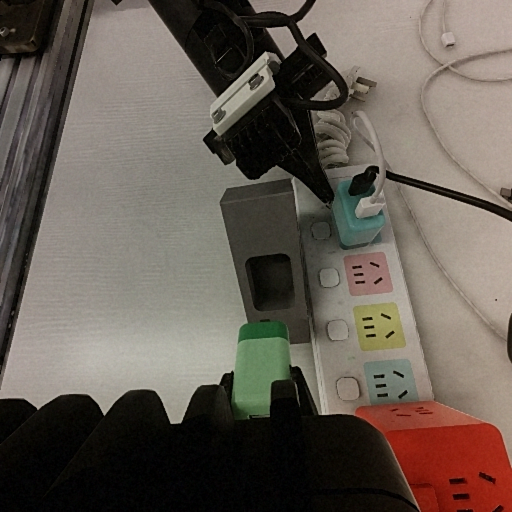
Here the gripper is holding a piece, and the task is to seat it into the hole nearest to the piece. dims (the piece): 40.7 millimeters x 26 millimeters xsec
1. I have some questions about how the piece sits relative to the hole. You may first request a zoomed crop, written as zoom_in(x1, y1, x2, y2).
zoom_in(110, 190, 390, 470)
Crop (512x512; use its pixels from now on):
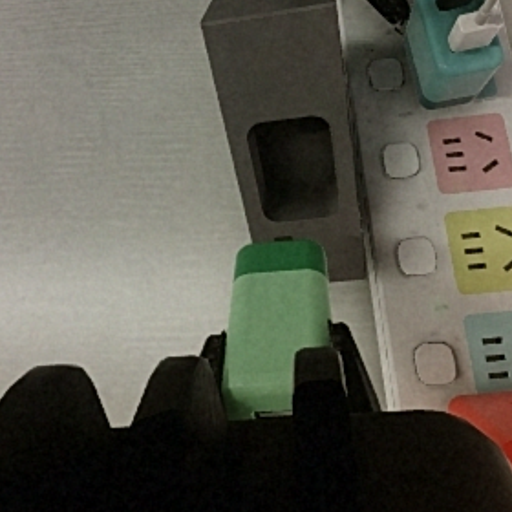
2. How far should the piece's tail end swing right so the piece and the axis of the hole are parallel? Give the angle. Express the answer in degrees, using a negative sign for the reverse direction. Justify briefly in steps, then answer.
Leading end at (285, 252)
50 mm back along its center line: (286, 394)
If it were straight, that would be at (283, 393)
The difference has a component of 2.8 px right
At about 4.06 px/mm, that's 2.8 / 4.06 = 0.7 mm
Its tail end leans asin(0.7 / 50) = 1° that way, so its leading end points left
Final answer: -1
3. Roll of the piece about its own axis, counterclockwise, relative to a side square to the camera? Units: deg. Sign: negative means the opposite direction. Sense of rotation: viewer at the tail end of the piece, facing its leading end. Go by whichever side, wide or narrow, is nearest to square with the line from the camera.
6
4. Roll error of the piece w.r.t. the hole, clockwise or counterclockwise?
clockwise
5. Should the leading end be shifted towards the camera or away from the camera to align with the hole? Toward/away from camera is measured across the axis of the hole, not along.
towards
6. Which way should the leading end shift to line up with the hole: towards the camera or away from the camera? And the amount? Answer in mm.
12.5 mm towards
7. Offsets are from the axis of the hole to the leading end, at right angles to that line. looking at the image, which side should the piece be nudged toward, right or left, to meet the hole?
right
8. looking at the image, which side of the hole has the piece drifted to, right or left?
left
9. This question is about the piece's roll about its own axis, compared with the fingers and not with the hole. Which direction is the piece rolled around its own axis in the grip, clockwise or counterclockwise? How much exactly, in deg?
0°
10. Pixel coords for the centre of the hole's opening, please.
(294, 172)
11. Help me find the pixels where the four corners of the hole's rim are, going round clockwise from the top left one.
(243, 124), (328, 113), (341, 215), (265, 223)
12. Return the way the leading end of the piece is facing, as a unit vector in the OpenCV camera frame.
[0.03, -0.48, 0.88]
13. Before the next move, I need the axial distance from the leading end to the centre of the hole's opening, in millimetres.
29.2
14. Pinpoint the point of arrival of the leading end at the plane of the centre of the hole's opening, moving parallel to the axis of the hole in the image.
(286, 199)
